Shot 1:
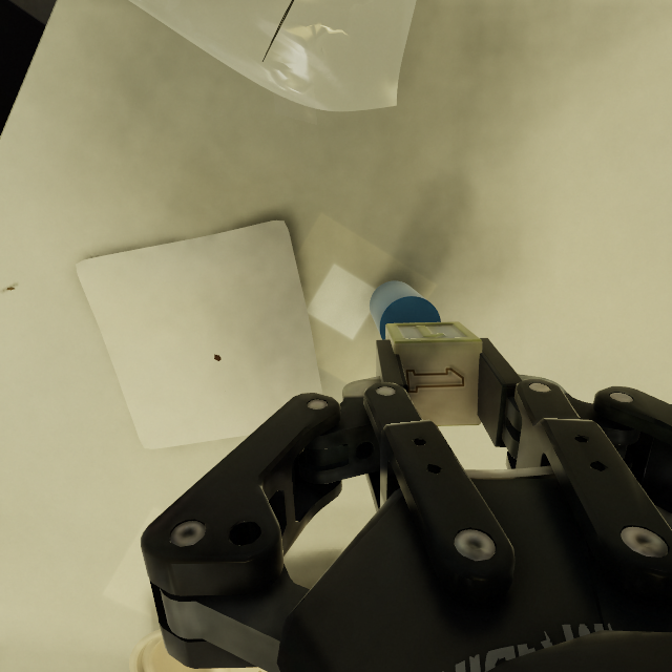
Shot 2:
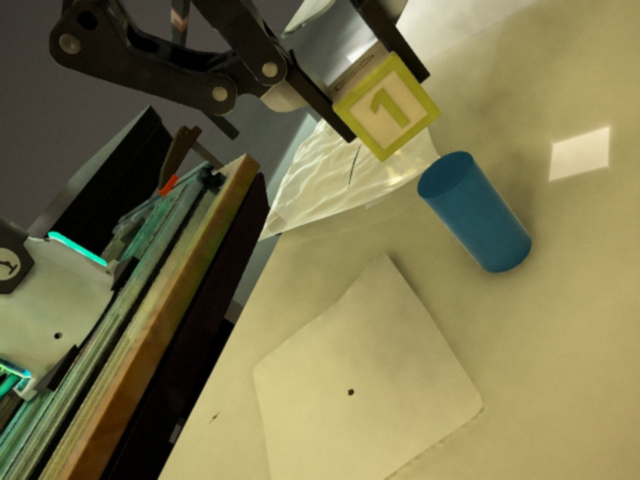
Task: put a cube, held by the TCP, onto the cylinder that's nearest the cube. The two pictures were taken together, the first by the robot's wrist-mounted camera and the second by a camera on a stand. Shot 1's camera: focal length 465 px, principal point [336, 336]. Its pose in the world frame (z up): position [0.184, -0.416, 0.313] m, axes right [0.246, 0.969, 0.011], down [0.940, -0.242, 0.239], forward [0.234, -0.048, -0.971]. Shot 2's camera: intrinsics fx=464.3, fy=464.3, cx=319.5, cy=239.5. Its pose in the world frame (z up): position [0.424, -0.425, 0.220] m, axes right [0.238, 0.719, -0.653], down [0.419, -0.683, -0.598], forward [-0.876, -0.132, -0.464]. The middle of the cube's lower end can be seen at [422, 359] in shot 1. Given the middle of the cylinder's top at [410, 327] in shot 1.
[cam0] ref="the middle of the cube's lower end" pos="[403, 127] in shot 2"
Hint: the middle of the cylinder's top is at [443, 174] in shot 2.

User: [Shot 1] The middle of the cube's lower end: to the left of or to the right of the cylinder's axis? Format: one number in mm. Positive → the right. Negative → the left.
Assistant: -0.5
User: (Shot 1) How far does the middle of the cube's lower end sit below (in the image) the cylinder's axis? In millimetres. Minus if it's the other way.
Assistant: 5.7
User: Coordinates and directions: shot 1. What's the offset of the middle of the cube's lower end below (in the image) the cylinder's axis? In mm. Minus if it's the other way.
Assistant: 5.7
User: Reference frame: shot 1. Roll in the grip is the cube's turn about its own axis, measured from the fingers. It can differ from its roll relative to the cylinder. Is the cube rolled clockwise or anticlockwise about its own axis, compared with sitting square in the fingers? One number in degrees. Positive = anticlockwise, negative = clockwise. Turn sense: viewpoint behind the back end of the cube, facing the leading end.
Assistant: 1
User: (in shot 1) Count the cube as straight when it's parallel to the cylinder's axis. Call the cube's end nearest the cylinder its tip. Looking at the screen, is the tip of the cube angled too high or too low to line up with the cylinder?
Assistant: Too low
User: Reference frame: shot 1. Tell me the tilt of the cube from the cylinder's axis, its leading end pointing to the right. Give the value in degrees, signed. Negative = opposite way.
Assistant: 1
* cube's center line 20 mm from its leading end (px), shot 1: [432, 374]
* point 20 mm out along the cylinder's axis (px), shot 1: [418, 337]
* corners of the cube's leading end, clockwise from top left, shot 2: [369, 137], [422, 92], [443, 114], [382, 164]
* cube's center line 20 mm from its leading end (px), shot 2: [373, 91]
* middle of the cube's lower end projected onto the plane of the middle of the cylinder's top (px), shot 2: [446, 180]
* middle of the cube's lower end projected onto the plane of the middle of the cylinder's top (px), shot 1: [409, 338]
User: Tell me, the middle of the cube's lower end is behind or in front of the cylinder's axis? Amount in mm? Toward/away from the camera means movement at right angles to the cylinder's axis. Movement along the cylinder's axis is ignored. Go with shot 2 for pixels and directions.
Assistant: 5.6 mm in front
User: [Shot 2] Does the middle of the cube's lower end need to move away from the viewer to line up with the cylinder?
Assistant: yes
